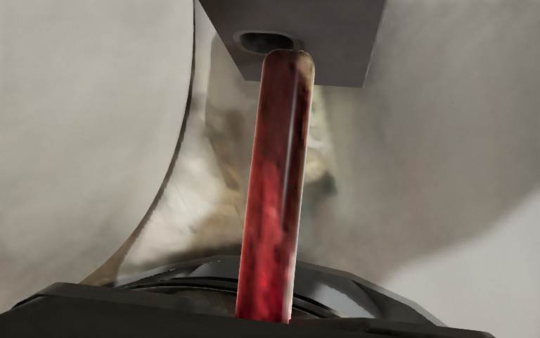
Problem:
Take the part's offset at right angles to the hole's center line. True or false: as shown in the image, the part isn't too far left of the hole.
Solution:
True
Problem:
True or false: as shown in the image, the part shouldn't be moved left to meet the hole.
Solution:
False
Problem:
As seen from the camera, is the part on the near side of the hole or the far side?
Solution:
near
